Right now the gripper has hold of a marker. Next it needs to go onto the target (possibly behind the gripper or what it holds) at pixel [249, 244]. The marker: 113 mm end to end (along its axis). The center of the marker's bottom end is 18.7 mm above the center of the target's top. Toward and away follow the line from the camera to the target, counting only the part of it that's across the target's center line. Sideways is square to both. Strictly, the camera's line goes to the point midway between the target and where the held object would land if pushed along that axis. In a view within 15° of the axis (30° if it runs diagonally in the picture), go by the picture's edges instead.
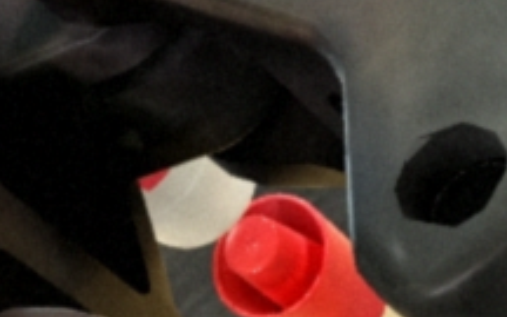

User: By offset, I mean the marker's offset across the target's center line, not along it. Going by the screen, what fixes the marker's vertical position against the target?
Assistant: Bring it lower

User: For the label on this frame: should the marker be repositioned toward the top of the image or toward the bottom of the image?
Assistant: Bottom

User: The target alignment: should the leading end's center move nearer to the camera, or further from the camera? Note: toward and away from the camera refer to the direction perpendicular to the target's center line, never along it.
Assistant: Further

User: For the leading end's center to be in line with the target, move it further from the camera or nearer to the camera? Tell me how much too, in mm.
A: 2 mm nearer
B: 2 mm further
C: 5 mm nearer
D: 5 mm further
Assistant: B
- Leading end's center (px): (198, 184)
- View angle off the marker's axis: 38°
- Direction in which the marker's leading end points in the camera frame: [0.60, 0.37, 0.71]
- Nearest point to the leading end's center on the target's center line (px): (177, 198)
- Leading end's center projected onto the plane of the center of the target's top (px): (269, 231)
